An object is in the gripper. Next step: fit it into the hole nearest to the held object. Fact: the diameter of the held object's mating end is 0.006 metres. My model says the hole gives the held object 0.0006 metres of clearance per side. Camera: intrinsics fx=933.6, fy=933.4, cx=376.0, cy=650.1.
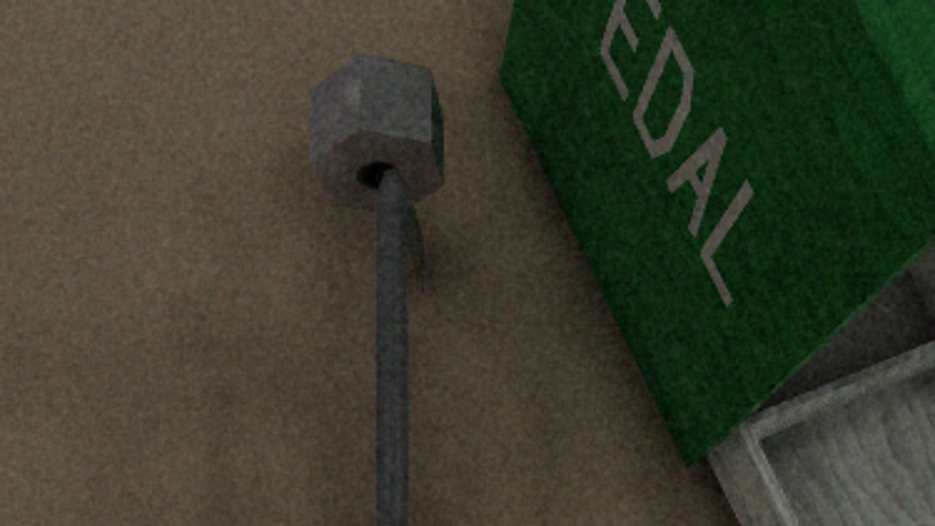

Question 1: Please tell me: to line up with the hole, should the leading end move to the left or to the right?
Left
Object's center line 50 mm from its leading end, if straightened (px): (393, 426)
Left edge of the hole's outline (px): (360, 175)
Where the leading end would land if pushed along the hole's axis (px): (390, 157)
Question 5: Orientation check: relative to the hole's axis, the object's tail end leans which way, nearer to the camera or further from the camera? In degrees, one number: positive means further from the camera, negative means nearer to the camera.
0
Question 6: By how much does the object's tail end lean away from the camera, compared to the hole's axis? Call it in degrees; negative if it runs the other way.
0
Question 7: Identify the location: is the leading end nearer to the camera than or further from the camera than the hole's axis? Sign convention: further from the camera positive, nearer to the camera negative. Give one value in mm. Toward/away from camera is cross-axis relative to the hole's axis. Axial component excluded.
-5
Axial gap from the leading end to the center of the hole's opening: 3 mm
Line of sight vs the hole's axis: 55 deg
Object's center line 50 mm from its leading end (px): (392, 425)
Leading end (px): (390, 171)
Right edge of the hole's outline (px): (396, 175)
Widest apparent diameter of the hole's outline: 37 px
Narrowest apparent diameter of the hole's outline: 23 px
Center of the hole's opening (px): (378, 175)
